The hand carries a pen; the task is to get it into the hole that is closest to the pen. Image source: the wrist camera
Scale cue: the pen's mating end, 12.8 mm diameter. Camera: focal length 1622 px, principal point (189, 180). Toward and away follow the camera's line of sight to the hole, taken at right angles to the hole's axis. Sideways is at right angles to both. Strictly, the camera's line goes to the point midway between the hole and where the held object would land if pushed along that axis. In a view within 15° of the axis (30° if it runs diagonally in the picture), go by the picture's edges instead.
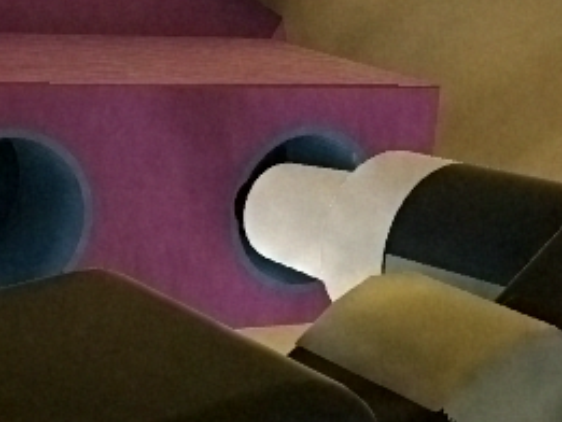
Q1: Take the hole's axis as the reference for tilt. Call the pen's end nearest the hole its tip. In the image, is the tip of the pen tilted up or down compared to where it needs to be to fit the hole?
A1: down
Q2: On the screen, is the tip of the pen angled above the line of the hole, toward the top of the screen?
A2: No
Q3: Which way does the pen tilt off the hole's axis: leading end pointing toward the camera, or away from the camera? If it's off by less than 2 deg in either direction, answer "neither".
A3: Toward
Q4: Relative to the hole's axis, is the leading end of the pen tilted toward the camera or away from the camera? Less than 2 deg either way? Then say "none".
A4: Toward
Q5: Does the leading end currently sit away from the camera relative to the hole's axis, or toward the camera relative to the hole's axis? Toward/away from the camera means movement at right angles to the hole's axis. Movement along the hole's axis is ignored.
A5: Toward
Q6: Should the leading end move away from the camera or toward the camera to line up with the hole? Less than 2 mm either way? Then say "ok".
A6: Away
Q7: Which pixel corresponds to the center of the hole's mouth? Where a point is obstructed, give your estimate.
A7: (305, 210)
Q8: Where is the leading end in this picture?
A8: (246, 201)
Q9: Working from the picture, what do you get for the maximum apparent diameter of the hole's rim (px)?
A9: 154 px
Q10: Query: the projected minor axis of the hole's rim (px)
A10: 127 px
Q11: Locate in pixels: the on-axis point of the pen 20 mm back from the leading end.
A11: (371, 235)
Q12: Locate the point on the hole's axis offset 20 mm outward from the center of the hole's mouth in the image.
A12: (401, 252)
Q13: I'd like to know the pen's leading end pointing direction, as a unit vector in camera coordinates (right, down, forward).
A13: [-0.60, -0.16, 0.79]
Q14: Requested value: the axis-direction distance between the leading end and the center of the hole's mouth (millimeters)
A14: 6.5 mm
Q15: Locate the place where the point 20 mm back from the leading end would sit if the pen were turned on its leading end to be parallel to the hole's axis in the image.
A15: (342, 246)
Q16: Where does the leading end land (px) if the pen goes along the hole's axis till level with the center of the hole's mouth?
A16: (218, 188)
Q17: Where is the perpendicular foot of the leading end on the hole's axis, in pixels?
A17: (335, 223)
